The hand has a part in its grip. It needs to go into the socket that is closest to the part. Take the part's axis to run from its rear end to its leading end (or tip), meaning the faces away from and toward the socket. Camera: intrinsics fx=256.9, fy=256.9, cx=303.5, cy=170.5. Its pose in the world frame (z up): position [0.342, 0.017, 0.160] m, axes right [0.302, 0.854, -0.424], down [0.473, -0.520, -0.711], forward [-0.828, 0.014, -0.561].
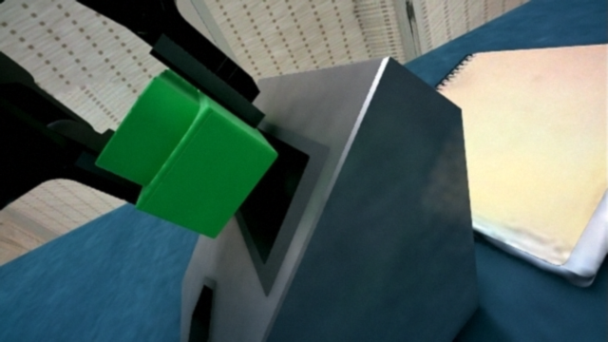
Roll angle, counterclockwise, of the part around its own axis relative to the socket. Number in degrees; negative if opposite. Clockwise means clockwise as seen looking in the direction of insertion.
-7
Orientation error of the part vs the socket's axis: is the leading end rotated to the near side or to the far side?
Far side
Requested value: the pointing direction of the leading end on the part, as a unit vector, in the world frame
[0.00, 0.35, -0.94]
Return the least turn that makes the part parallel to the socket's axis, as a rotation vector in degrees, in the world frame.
[14, 0, 0]
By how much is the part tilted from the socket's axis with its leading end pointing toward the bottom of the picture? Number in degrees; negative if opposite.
13
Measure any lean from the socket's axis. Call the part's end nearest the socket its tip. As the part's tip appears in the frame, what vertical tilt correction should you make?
Tip tilted up
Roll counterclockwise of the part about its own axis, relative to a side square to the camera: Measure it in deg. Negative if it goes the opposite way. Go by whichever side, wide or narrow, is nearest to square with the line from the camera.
-14
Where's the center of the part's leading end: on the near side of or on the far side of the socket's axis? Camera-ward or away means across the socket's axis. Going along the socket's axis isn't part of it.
Far side
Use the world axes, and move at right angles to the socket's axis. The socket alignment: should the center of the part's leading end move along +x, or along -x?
+x
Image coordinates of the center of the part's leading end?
[231, 159]
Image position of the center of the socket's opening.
[257, 177]
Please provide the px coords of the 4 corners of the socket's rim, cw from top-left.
[253, 126], [310, 156], [264, 266], [230, 188]
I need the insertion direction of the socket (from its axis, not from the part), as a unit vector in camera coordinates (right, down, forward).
[0.83, 0.29, 0.47]
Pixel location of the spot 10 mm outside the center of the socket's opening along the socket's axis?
[232, 169]
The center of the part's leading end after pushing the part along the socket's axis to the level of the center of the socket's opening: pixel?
[253, 166]
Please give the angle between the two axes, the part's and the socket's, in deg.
14
